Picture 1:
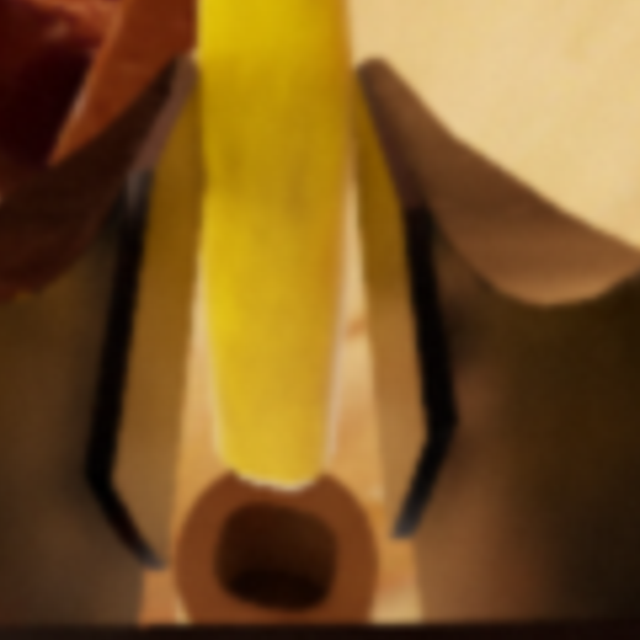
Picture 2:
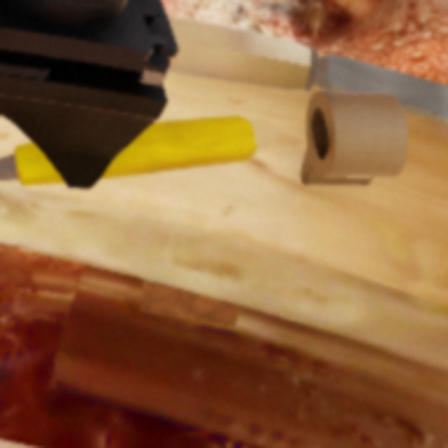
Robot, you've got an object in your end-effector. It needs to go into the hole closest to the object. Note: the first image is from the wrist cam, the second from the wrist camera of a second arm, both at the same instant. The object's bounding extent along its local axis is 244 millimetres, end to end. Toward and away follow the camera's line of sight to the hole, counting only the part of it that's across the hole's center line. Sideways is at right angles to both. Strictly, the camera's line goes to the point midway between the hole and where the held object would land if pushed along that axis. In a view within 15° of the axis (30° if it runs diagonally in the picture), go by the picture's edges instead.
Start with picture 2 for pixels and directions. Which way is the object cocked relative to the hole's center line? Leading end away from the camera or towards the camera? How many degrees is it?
towards, 3°
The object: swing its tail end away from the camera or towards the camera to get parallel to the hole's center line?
towards
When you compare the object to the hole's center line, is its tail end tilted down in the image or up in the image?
down
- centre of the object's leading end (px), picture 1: [275, 456]
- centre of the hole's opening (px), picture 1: [276, 554]
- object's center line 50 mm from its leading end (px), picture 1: [275, 267]
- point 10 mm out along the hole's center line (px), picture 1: [276, 529]
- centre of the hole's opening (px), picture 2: [320, 133]
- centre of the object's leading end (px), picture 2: [254, 137]
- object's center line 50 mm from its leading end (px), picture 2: [150, 147]
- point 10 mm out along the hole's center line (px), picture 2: [300, 133]
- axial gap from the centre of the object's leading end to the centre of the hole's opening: 32.5 mm
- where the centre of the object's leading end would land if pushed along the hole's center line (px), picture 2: [319, 137]
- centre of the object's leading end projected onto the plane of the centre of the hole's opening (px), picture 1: [275, 543]
